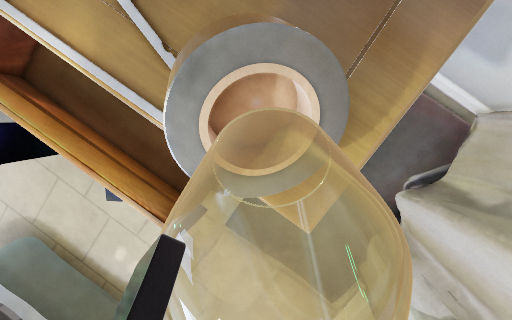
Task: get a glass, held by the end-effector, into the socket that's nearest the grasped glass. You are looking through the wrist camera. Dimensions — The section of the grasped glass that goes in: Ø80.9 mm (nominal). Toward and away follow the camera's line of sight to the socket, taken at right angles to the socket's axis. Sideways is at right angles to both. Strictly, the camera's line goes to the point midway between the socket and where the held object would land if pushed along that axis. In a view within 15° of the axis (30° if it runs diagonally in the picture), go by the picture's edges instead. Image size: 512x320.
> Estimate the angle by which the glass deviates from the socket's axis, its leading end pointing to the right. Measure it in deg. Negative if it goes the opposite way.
+11
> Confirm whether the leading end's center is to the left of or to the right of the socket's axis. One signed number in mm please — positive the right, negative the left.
-4.4
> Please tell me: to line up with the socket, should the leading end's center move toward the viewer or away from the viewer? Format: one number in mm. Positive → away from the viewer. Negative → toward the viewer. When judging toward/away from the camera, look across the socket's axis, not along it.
+13.0
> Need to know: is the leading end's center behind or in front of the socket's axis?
in front
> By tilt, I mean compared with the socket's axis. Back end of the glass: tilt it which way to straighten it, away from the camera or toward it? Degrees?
Away from the camera, 5°
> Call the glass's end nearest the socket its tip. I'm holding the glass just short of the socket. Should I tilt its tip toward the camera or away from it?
Toward the camera.
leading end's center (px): [271, 162]
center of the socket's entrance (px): [261, 125]
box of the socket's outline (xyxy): [207, 72, 312, 169]
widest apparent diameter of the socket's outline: 107 px
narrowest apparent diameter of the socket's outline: 94 px
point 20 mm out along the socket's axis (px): [267, 137]
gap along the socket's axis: 67.1 mm
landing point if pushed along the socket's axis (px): [250, 114]
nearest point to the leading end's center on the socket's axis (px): [285, 175]
